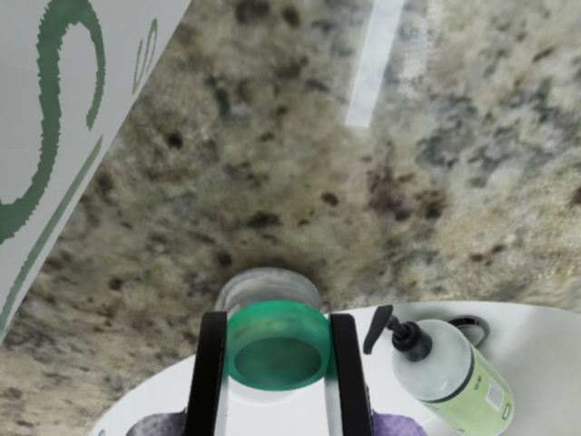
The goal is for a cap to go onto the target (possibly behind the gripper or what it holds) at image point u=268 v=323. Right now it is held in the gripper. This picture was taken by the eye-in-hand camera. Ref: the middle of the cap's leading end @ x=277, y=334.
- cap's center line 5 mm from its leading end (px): x=278, y=350
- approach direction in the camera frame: [-0.02, -0.63, 0.77]
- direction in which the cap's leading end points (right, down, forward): [-0.03, -0.64, 0.77]
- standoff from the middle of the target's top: 5.5 mm
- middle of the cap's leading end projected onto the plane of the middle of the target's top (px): x=278, y=319
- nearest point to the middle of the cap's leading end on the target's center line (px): x=268, y=338
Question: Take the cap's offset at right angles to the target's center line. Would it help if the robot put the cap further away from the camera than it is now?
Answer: Yes
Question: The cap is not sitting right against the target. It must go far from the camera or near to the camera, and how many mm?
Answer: Far from the camera, by 1.9 mm.
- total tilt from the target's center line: 1 deg
